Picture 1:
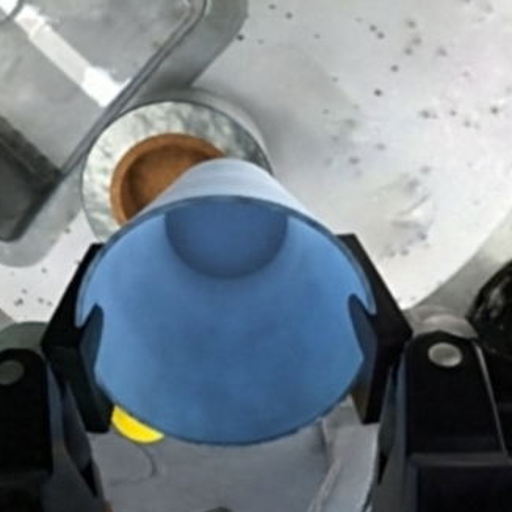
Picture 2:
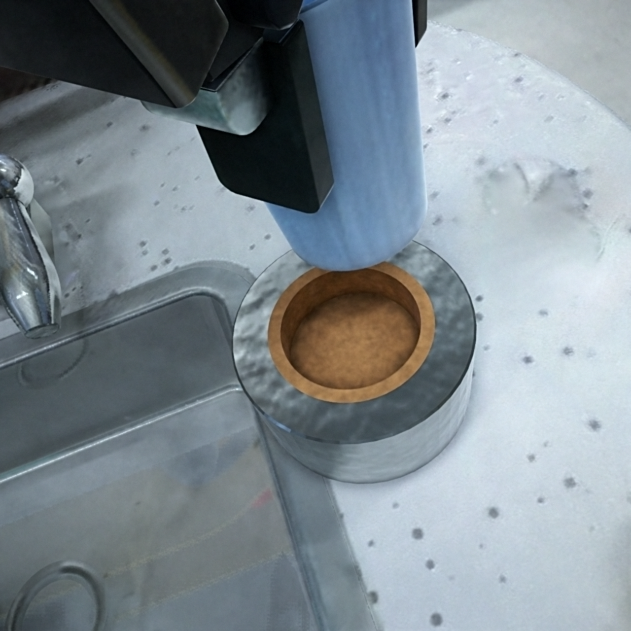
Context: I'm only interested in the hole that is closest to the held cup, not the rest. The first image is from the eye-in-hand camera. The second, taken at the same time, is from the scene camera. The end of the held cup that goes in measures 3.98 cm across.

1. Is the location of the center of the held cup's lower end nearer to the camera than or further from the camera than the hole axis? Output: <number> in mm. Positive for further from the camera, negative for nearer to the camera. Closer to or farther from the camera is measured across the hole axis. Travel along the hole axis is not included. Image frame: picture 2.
16.7
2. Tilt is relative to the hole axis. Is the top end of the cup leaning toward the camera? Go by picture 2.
No
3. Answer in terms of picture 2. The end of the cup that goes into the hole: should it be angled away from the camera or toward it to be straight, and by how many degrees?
Away from the camera, 4.9°
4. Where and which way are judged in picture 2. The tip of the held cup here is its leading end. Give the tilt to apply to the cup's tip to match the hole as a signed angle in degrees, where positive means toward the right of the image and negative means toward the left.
-5.8°
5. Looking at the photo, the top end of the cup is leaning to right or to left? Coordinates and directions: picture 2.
left
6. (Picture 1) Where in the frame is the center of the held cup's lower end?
(226, 220)
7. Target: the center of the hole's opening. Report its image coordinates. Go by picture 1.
(175, 199)
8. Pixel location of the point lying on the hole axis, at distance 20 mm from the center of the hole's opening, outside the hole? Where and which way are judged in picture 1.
(168, 223)
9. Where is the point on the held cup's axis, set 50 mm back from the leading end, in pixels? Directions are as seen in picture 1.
(226, 297)
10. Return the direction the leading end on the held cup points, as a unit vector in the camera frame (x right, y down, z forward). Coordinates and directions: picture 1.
[-0.08, -0.16, 0.98]
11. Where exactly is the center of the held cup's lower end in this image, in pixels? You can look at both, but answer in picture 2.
(356, 217)
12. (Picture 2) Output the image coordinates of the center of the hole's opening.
(349, 324)
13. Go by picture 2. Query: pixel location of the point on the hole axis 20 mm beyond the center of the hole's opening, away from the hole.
(339, 285)
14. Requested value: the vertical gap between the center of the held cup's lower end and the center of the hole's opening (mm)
25.2 mm
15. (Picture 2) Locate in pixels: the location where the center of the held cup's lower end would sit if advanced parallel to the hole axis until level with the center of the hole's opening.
(366, 273)
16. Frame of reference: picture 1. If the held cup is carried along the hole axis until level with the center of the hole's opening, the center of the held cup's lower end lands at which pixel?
(227, 190)
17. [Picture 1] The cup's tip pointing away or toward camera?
away
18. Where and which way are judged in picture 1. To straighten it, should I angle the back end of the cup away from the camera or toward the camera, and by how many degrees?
Away from the camera, 7.6 degrees
